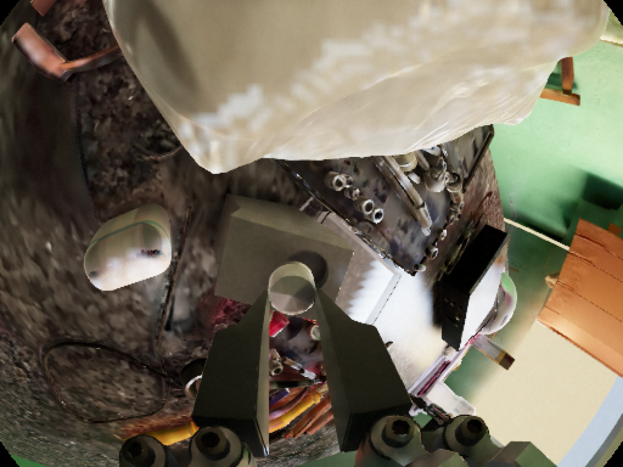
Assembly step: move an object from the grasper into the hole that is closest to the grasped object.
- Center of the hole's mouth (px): (305, 272)
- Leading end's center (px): (291, 280)
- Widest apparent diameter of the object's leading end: 44 px
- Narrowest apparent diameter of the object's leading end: 38 px
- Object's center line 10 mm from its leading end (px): (292, 292)
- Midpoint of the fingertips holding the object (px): (291, 290)
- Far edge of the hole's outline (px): (307, 293)
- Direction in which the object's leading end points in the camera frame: [-0.10, -0.30, 0.95]
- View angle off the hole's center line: 22°
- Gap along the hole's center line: 18.5 mm
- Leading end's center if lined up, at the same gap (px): (308, 289)
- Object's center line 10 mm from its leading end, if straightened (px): (291, 291)
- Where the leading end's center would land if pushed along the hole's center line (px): (290, 265)

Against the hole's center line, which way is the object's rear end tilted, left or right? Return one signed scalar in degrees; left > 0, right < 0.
-1

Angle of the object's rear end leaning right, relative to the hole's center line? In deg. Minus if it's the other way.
1

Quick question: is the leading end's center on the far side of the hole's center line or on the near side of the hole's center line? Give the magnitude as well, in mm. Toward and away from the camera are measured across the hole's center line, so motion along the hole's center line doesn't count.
4.7 mm to the near side

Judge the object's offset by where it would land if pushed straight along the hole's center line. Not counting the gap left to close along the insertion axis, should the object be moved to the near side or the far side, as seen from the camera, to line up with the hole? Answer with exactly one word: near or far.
far

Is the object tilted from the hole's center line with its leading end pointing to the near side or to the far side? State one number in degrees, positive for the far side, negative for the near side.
-4
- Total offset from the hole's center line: 8.2 mm
